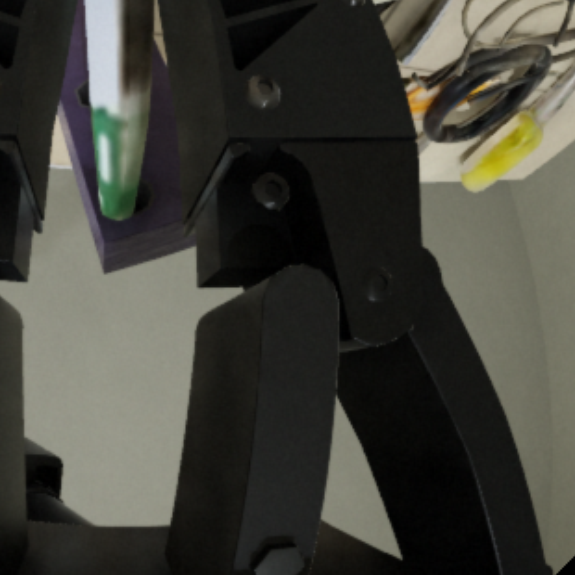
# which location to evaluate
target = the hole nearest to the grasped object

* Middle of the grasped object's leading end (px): (117, 211)
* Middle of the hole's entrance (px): (129, 195)
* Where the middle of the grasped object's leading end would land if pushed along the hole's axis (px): (117, 214)
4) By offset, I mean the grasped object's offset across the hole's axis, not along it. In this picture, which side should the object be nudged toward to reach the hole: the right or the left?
It should be nudged toward the right.
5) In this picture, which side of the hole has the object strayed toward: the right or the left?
It has strayed toward the left.
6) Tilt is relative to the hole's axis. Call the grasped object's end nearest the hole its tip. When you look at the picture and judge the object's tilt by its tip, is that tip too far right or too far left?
The tip is too far right.
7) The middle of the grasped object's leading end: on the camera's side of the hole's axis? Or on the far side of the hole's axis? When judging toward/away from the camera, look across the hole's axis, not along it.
Camera's side
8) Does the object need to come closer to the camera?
No.
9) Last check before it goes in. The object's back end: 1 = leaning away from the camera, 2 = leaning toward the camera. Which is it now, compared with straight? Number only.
1
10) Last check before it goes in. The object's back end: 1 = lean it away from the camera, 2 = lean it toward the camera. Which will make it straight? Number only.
2
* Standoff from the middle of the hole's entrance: 2.5 mm
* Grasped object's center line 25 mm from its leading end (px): (118, 139)
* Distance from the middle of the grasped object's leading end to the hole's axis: 6.9 mm
